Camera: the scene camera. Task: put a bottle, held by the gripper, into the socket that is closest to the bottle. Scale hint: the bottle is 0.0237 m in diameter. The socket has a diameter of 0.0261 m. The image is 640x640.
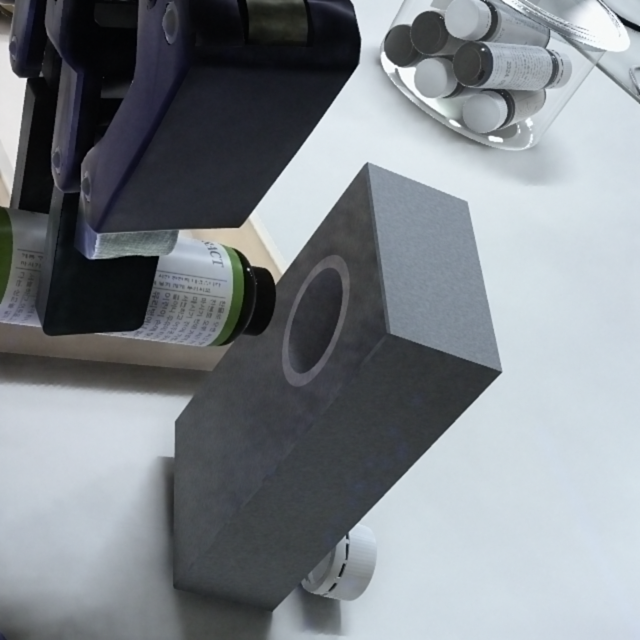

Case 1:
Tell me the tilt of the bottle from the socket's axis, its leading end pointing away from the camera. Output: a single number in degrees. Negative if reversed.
10
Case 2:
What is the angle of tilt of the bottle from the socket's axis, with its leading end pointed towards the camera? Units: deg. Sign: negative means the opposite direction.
-10
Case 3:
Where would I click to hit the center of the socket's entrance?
(314, 320)
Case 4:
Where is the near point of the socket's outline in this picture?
(336, 327)
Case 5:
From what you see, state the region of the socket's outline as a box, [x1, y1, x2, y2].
[288, 267, 342, 373]
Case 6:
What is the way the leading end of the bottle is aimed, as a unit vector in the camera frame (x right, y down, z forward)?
[0.83, 0.12, 0.54]
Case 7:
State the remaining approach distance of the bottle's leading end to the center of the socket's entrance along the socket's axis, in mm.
15.0 mm
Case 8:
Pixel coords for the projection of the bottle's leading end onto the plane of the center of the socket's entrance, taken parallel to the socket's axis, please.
(314, 320)
